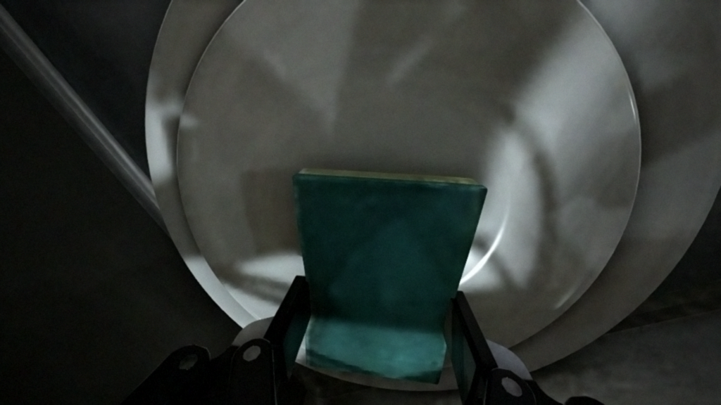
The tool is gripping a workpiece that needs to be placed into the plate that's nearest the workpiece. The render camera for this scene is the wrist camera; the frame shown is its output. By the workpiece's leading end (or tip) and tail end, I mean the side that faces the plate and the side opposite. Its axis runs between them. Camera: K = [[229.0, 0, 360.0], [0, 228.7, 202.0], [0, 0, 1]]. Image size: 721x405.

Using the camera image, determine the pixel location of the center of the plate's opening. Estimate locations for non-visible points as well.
(381, 225)

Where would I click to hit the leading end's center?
(377, 278)

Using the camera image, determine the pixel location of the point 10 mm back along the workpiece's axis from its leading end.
(377, 292)

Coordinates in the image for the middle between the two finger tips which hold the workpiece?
(377, 290)

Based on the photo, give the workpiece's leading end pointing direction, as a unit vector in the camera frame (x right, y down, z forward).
[0.09, -0.37, 0.92]

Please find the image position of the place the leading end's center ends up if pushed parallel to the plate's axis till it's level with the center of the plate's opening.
(377, 274)

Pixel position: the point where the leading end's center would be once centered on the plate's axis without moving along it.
(381, 229)

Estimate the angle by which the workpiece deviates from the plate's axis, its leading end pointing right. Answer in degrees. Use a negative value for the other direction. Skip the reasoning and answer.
-1

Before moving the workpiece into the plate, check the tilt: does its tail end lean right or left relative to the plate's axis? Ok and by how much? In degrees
Right, 1°

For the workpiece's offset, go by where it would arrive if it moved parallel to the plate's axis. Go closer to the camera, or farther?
Closer.

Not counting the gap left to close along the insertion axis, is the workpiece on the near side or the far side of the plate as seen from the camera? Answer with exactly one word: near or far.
far

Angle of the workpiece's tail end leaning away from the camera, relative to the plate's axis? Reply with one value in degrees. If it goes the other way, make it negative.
1

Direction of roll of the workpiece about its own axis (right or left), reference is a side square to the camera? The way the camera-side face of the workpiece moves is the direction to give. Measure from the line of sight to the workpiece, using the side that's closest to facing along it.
Right
